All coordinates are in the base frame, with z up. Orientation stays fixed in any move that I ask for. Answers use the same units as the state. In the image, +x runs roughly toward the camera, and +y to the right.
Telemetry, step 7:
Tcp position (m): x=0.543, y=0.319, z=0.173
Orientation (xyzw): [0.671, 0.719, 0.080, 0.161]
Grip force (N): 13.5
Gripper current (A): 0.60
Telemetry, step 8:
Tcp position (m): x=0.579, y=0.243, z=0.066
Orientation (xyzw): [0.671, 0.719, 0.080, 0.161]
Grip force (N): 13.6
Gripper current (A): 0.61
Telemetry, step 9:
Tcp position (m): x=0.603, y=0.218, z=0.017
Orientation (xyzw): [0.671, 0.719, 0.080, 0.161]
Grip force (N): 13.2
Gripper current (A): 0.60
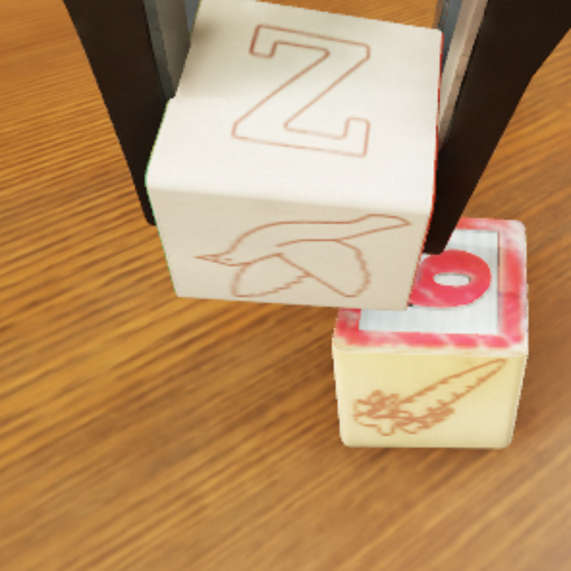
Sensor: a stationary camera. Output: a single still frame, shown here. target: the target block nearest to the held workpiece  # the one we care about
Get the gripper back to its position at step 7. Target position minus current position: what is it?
x=-0.060, y=0.101, z=0.156
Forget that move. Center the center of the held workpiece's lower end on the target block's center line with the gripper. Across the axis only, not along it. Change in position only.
x=-0.001, y=0.019, z=0.000
